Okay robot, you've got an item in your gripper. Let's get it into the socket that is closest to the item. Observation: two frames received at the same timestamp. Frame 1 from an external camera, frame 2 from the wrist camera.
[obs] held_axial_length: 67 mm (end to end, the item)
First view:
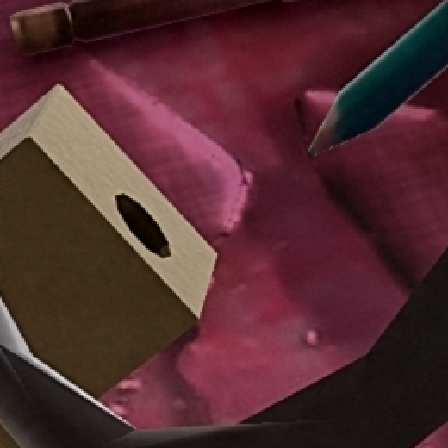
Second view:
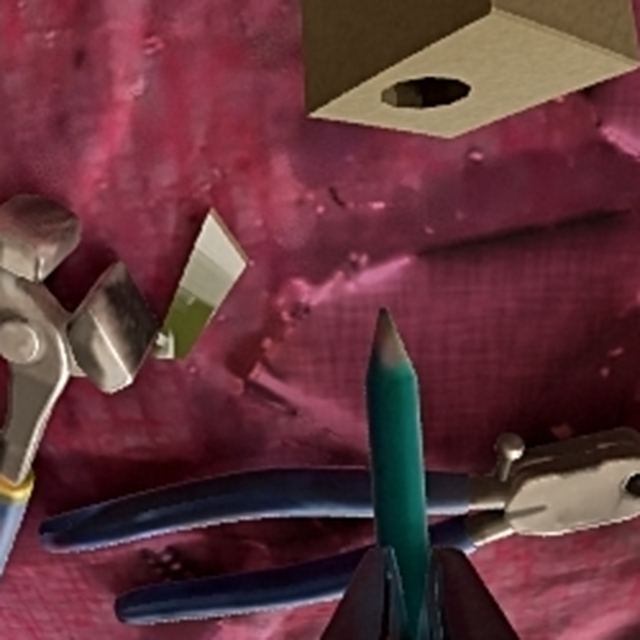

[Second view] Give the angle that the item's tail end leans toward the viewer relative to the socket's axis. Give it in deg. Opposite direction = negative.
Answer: 4
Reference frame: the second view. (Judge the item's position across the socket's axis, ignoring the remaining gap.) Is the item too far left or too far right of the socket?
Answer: left
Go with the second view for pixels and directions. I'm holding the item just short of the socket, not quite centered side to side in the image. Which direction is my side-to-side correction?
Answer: Rightward.
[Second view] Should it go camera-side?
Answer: Yes.
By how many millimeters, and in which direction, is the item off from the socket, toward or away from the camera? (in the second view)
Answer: 1.8 mm away from the camera
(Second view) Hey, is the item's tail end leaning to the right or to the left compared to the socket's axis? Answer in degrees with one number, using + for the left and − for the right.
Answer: 0
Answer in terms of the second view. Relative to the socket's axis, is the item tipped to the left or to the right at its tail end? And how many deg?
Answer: 0 degrees
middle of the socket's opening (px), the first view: [143, 225]
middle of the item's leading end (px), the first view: [310, 153]
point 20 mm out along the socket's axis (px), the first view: [242, 145]
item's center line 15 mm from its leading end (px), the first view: [387, 86]
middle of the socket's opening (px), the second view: [425, 93]
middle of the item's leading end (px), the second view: [383, 308]
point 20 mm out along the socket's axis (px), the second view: [437, 239]
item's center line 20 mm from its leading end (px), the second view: [393, 462]
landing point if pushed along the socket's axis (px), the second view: [369, 102]
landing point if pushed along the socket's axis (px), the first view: [166, 266]
